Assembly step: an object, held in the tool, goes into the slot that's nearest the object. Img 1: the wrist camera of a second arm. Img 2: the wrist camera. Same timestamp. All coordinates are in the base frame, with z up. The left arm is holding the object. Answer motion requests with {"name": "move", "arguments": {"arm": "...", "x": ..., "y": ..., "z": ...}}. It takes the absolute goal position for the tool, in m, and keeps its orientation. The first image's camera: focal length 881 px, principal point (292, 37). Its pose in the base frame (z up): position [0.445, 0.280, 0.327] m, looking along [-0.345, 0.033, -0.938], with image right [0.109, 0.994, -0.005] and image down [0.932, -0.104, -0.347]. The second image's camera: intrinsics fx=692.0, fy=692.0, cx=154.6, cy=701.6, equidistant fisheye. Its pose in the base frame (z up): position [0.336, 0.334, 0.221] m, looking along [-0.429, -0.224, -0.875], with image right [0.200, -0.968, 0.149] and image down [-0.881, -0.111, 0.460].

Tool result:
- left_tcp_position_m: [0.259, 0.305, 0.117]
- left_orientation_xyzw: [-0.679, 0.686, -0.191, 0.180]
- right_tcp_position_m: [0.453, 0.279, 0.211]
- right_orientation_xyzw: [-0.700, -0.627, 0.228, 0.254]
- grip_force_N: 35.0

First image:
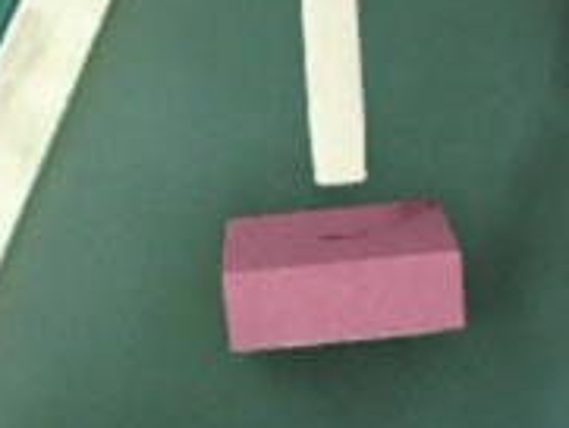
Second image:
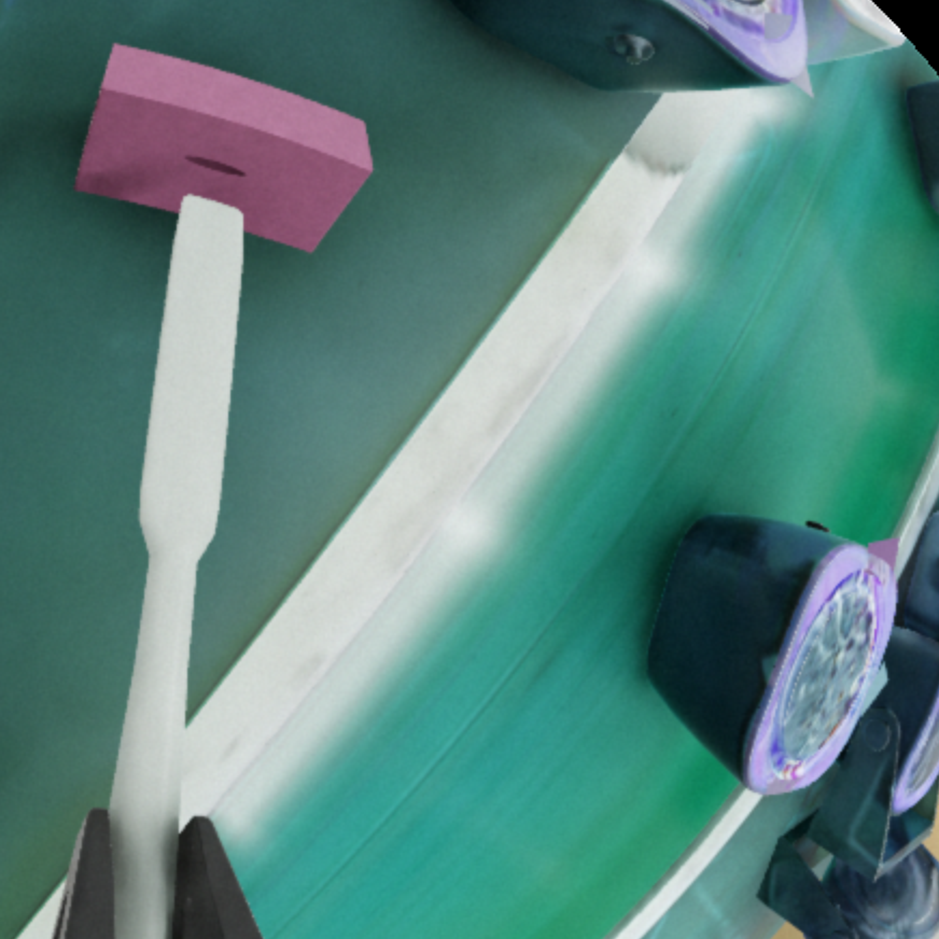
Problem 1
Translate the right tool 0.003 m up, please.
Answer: {"name": "move", "arguments": {"arm": "right", "x": 0.453, "y": 0.279, "z": 0.214}}

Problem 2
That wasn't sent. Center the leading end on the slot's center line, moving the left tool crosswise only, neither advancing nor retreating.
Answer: {"name": "move", "arguments": {"arm": "left", "x": 0.257, "y": 0.304, "z": 0.114}}
